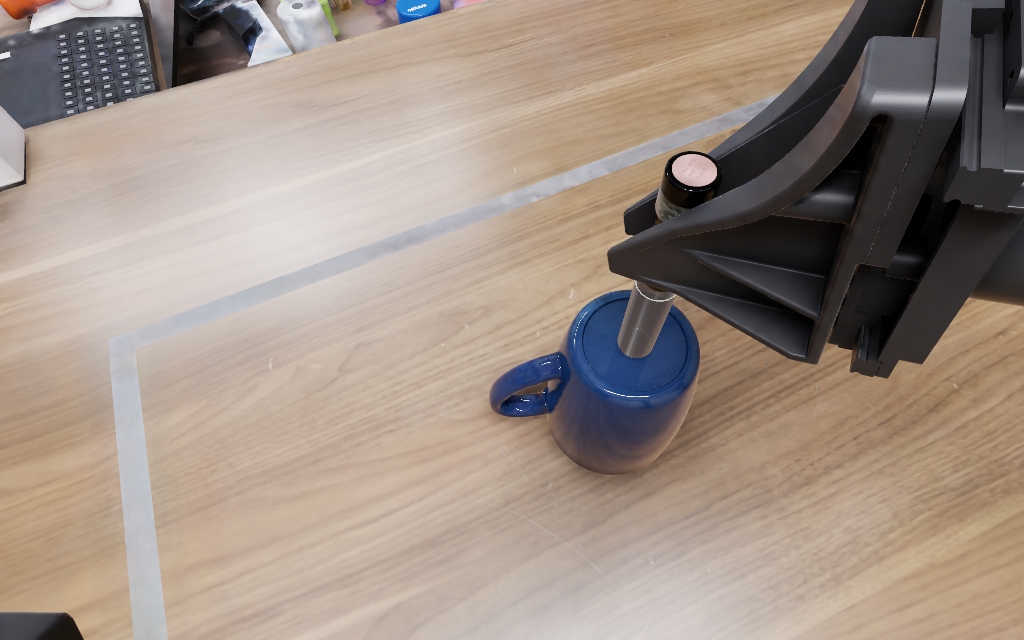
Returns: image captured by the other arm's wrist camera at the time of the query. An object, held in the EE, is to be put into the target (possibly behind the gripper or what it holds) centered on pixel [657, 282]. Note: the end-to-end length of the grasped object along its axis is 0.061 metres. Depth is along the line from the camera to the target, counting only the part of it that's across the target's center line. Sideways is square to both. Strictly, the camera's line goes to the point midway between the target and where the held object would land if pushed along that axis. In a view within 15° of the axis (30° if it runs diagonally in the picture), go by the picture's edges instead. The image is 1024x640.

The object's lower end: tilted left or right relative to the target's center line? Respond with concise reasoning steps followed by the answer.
Lower end at [660, 276]
50 mm back along its center line: [687, 192]
If it were straight, that would be at [691, 194]
The difference has a component of 4.9 px left
At about 3.03 px/mm, that's 4.9 / 3.03 = 1.6 mm
Its upper end leans asin(1.6 / 50) = 2° that way, so its lower end points right
=> right
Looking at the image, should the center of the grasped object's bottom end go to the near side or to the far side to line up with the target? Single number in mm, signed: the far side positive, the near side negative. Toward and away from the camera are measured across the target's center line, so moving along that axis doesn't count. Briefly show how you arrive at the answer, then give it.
Lower end at [660, 276], target at [657, 282]
Gap along the axis ≈ 7.4 mm
Pushed straight in, it lands at [657, 286]
Its miss has a component of 4.1 px to the near side
Scale that way ≈ 1.94 px/mm
Offset = 4.1 / 1.94 = 2.1 mm
=> 2.1
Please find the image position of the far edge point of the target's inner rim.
[663, 266]
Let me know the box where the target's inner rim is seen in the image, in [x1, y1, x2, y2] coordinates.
[636, 265, 678, 300]
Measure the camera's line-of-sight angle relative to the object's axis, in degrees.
36°
